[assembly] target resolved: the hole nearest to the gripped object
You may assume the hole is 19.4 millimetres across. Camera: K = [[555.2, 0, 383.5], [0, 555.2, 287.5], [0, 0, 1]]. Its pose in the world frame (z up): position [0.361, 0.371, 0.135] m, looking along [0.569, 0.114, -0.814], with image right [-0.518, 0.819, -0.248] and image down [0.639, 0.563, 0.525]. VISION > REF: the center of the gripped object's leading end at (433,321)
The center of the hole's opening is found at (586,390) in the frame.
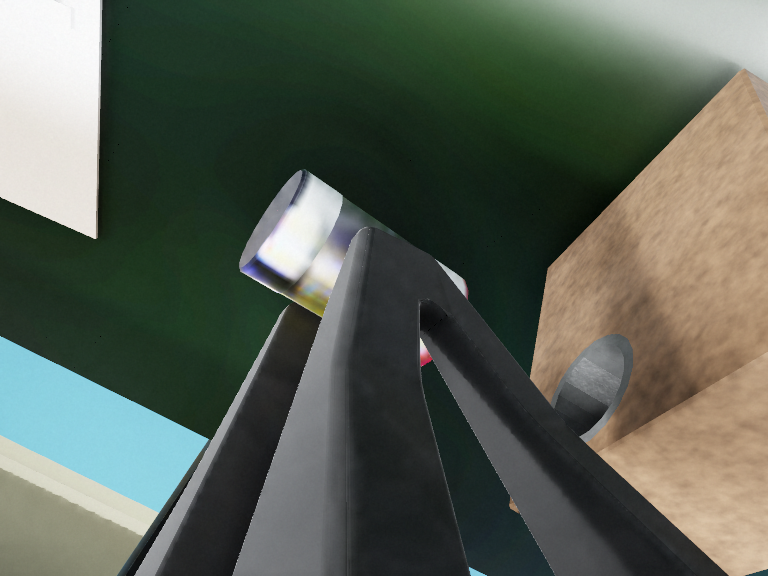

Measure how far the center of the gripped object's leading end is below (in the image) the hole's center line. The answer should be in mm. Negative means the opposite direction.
3.3

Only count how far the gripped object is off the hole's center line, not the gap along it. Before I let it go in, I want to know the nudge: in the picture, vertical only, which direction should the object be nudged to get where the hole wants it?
Up

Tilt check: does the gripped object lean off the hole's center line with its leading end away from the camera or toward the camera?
away

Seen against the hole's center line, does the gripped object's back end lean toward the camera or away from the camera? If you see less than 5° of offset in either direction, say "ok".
toward

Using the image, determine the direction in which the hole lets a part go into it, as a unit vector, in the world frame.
[-0.09, 1.00, 0.00]

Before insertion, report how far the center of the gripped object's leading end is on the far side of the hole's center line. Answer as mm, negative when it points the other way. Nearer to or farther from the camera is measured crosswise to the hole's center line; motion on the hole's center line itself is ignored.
-0.3

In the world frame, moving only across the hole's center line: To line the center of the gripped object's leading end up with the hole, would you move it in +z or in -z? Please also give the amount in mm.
-z, 2.1 mm
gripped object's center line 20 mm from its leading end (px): (342,264)
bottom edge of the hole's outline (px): (559,437)
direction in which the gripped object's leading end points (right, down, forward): [0.78, 0.50, 0.37]
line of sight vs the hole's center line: 64.1°
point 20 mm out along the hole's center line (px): (493,336)
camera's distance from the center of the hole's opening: 10.9 cm
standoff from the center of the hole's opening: 30.8 mm
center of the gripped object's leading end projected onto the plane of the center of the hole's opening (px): (578,406)
